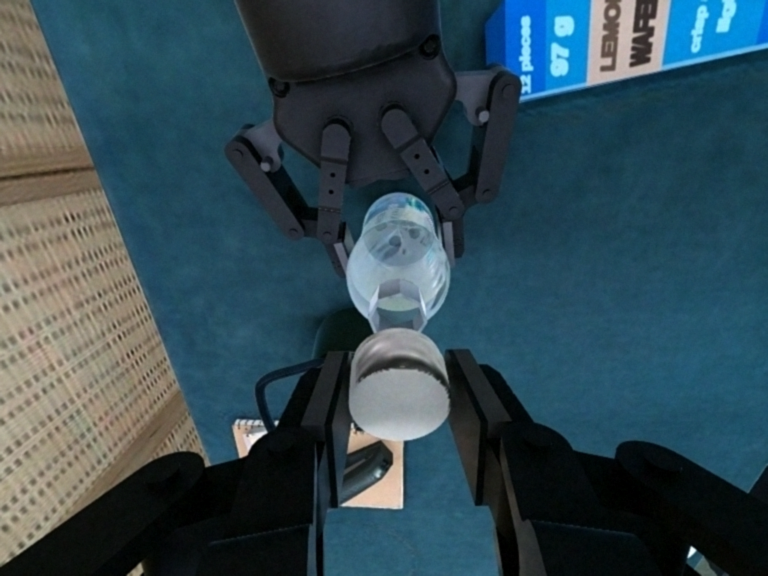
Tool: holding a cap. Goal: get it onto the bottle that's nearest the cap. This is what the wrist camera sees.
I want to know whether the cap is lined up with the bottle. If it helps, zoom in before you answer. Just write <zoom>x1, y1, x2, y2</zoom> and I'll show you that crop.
<zoom>320, 220, 500, 400</zoom>
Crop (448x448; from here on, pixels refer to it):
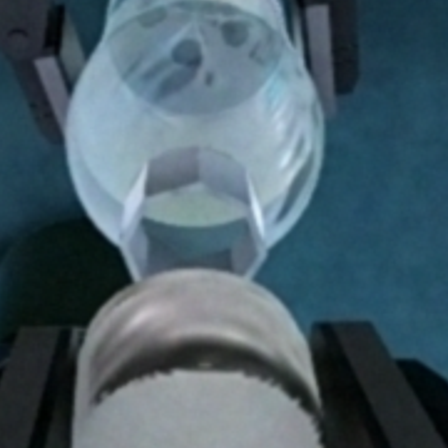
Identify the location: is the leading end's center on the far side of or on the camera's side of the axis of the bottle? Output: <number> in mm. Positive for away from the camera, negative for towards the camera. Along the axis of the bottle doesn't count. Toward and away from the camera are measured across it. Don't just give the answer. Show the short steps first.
Leading end at (192, 358), bottle at (192, 249)
Gap along the axis ≈ 31.5 mm
Pushed straight on, it lands at (193, 241)
Its miss has a component of 7.9 px towards the camera
Scale that way ≈ 5.02 px/mm
Offset = 7.9 / 5.02 = 1.6 mm
So: -1.6
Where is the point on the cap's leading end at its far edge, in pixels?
(190, 440)
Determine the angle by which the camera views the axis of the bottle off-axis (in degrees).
31°
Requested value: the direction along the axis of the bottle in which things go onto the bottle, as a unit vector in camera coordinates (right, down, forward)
[0.04, -0.43, 0.90]
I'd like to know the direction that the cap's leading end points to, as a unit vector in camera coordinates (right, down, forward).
[-0.02, -0.45, 0.89]
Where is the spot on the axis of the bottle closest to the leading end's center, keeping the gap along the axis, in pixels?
(191, 368)
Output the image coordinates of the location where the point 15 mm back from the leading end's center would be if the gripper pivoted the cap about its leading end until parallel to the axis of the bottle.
(191, 439)
